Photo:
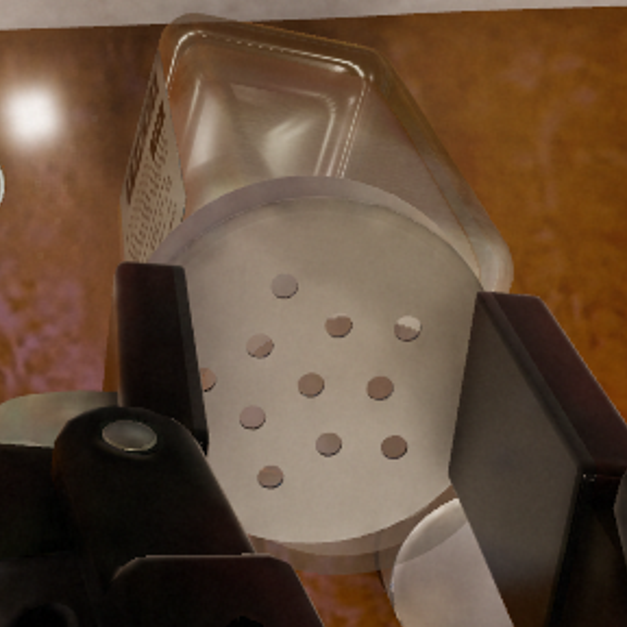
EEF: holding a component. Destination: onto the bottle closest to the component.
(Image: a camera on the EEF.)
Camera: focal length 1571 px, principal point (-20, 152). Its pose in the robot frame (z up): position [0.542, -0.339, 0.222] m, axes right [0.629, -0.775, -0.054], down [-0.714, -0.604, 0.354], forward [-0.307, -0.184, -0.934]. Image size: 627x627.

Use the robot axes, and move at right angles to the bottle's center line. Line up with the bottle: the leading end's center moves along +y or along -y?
-y

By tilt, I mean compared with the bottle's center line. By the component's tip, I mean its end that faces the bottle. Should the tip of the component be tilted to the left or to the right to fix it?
The tip should be tilted to the right.

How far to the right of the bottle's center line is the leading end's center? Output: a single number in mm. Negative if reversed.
-1.6

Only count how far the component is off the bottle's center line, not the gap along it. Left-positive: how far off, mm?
1.6 mm

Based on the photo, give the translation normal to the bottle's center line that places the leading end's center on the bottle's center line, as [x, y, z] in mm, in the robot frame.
[-6.7, -13.6, 0.0]

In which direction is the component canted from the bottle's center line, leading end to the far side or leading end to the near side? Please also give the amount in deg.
4.8 degrees to the far side

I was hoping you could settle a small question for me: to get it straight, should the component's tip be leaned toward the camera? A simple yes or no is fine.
Yes

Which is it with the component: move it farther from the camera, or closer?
Move it farther from the camera, 15.1 mm.

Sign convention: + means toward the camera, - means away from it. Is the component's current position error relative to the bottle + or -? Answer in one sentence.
The error is +.

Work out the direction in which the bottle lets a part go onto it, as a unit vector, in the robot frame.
[0.00, 0.00, -1.00]

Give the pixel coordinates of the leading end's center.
(301, 346)

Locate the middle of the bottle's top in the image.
(344, 440)

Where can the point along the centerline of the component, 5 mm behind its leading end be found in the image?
(308, 364)

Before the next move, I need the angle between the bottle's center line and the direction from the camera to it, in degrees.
32.3

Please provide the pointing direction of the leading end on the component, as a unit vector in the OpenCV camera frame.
[0.05, -0.27, 0.96]

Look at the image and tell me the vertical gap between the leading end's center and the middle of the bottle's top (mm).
3.0

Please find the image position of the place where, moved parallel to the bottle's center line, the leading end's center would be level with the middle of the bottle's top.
(297, 334)
